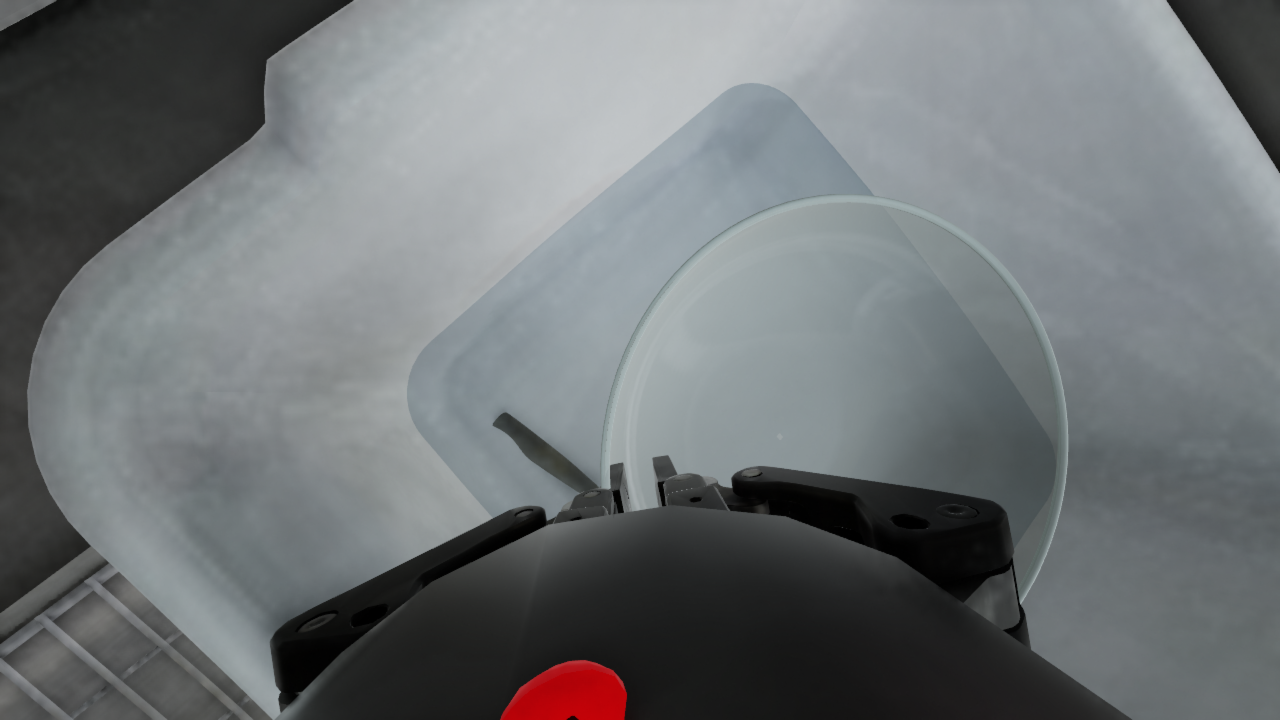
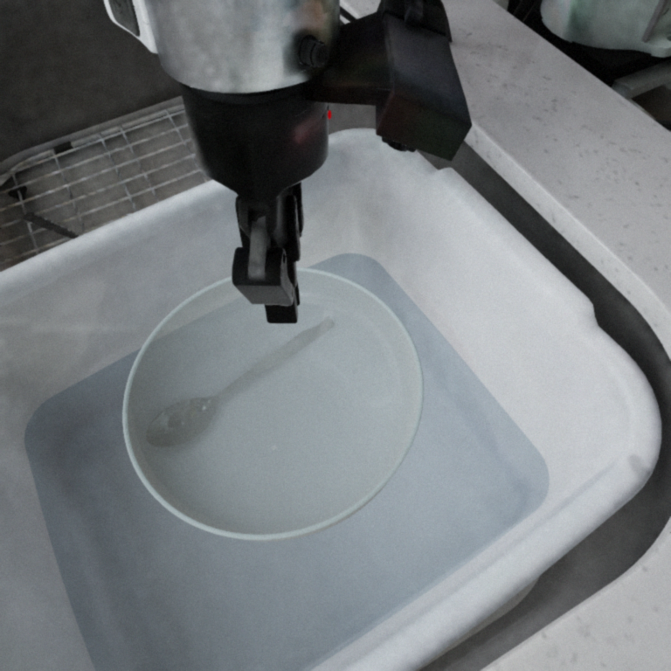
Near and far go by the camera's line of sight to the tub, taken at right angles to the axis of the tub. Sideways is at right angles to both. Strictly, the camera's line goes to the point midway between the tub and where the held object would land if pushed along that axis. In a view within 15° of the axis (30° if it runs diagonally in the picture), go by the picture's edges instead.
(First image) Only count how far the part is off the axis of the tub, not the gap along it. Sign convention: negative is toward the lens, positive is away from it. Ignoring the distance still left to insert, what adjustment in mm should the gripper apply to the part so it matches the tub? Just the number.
16.2
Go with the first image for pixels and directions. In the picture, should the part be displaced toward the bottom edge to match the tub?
Yes
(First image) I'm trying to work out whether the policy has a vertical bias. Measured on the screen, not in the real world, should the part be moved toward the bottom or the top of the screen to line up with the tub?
Bottom
